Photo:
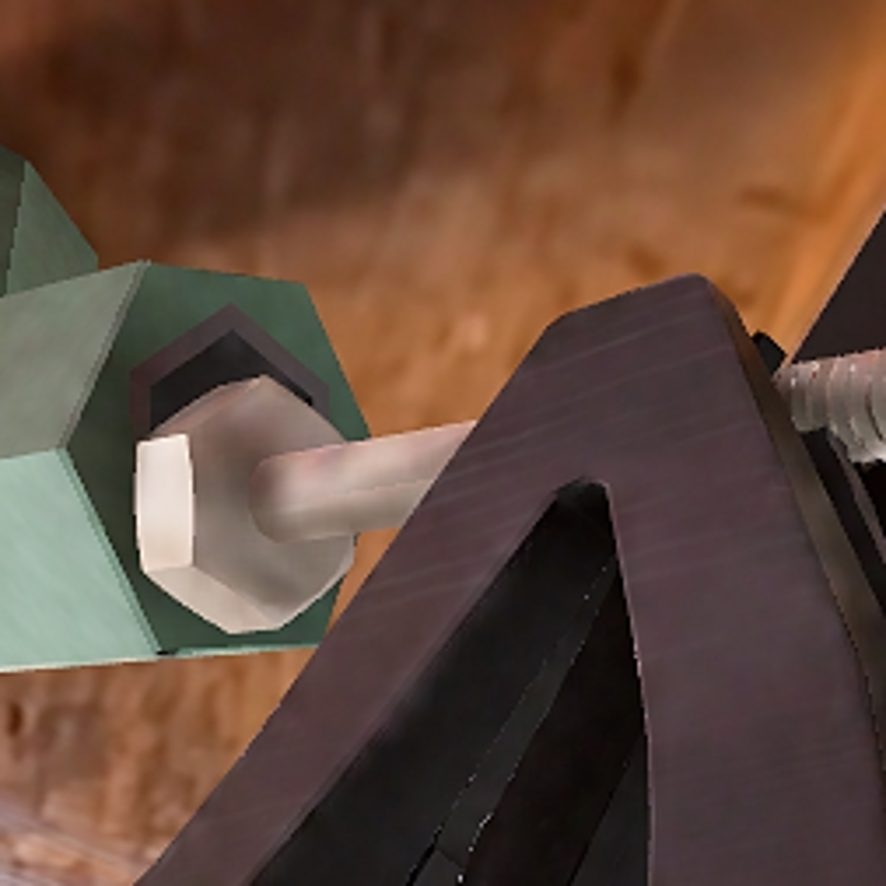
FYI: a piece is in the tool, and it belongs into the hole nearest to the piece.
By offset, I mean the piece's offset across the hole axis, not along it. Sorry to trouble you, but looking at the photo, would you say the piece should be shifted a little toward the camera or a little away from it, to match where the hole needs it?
away
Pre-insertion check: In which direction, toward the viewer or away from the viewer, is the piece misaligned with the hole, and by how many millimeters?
Toward the viewer, 4.3 mm
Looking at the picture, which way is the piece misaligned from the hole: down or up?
Down
